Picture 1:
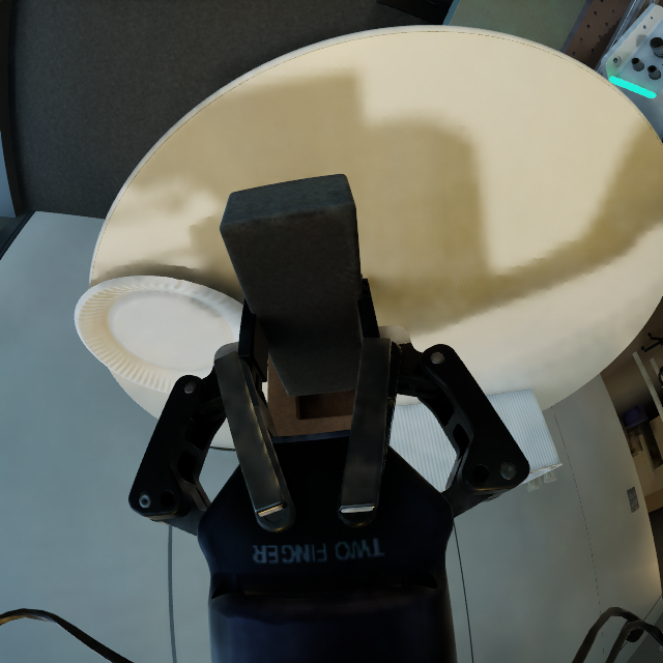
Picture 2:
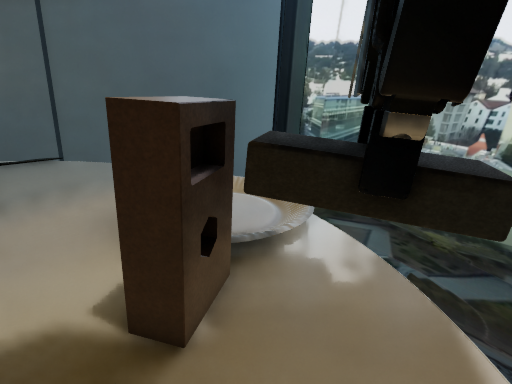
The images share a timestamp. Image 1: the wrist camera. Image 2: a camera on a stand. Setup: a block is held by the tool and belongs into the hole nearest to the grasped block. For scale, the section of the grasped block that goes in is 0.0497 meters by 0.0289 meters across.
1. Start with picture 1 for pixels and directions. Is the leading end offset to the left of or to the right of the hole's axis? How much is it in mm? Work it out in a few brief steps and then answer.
Leading end at [325, 374], hole at [331, 396]
Gap along the axis ≈ 28.7 mm
Pushed straight in, it lands at [329, 394]
Its miss has a component of 1.3 px to the left
Scale that way ≈ 1.42 px/mm
Offset = 1.3 / 1.42 = 0.9 mm
Final answer: left, 0.9 mm
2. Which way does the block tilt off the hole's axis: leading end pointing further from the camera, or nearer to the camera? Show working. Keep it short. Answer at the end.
If it were straight, the block would be seen about 29° from end-on
It's seen about 32° from end-on
Its back end leans 32 - 29 = 3° further from the camera, so its leading end points nearer to the camera
Final answer: nearer
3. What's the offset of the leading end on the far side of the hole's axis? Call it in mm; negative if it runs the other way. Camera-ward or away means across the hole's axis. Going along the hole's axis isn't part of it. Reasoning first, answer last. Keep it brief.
Picture 1: leading end at [325, 374], hole at [331, 396]
Picture 2: leading end at [256, 158], hole at [210, 149]
Let g be the gap along the axis, d the offset away from picture 1's camera, and s the offset to the right in picture 1
s ≈ -0.9 mm
In picture 1 it looks 14.4 mm out along the axis: 0.43 g + 0.9 d = 14.4
In picture 2 it looks 27.1 mm out along the axis: 0.92 g + 0.12 d - 0.36 s = 27.1
Solving: g = 28.8 mm, d = 2.2 mm
Final answer: 2.2
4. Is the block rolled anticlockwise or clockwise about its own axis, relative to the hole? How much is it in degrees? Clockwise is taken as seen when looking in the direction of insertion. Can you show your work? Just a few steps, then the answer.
Across its leading end, its midline runs from [288, 379] to [363, 369]
Matched to the hole, that would run from [288, 379] to [363, 370]
So it's rolled about 1° anticlockwise
Final answer: anticlockwise, 1°
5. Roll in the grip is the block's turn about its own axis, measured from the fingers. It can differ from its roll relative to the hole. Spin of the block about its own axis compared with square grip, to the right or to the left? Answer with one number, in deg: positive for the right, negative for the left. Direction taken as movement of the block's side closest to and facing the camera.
1
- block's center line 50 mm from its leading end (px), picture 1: [314, 324]
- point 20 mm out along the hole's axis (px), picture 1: [329, 383]
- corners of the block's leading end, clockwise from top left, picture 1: [287, 361], [360, 351], [367, 388], [288, 398]
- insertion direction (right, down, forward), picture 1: [0.09, 0.58, 0.81]
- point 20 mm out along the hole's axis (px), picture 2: [241, 153]
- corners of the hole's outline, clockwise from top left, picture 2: [190, 128], [225, 120], [224, 165], [190, 186]
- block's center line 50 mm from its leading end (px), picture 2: [342, 172]
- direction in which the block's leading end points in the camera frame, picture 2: [-0.96, -0.18, 0.20]
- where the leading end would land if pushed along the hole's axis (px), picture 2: [210, 153]
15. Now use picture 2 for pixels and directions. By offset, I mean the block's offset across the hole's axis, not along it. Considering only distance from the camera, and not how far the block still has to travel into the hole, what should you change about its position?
Move it closer to the camera
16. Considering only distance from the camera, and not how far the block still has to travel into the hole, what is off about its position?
It is too far from the camera
